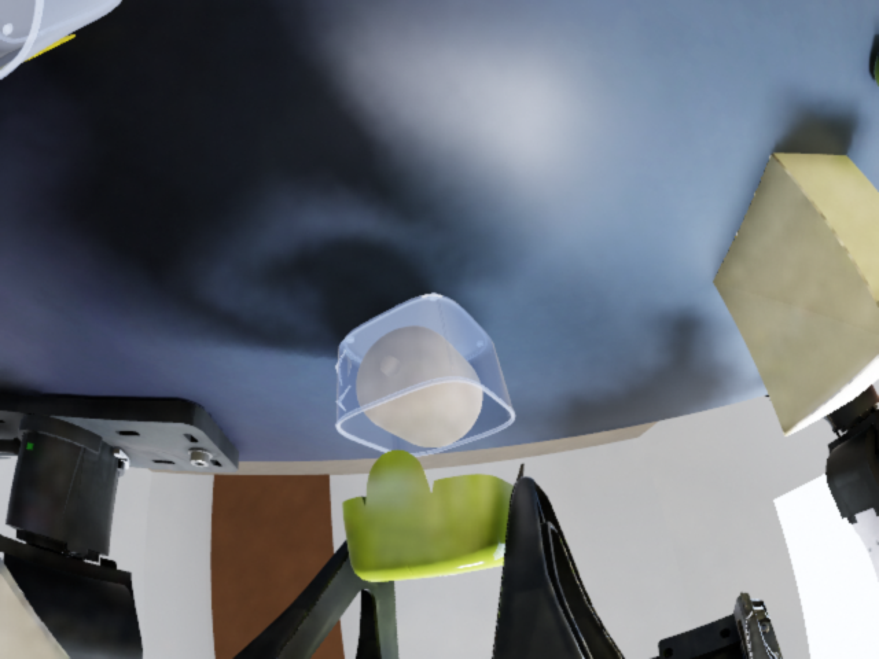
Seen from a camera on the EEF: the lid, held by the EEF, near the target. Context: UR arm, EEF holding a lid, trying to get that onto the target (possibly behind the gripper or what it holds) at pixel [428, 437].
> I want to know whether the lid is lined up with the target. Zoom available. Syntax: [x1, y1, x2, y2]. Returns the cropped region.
[270, 320, 550, 600]
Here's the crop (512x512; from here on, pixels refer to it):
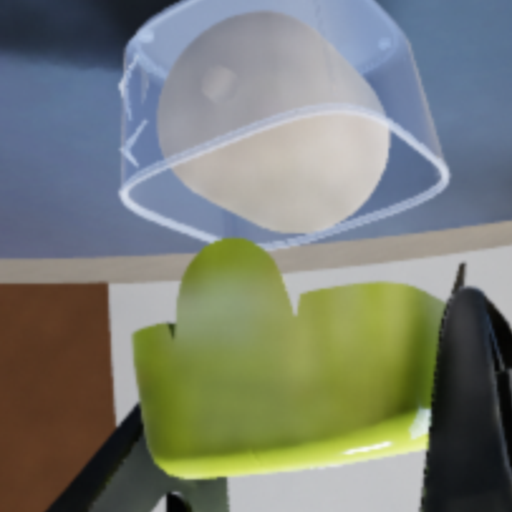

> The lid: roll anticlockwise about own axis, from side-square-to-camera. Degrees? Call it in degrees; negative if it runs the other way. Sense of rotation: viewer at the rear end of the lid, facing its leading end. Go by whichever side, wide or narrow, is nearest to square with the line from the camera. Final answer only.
+23

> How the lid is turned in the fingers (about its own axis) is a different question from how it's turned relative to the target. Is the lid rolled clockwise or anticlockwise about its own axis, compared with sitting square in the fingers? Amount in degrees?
Clockwise, 7 degrees

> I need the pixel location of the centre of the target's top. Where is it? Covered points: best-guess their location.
[289, 215]

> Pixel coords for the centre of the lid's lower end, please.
[296, 272]

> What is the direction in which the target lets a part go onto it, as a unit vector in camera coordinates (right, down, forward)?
[-0.14, -0.80, 0.59]

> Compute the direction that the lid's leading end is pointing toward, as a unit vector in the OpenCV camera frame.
[-0.14, -0.81, 0.58]

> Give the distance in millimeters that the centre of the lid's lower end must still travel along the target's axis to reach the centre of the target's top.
9.9 mm

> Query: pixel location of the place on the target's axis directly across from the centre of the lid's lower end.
[298, 272]

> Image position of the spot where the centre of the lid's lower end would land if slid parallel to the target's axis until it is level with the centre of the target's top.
[288, 215]
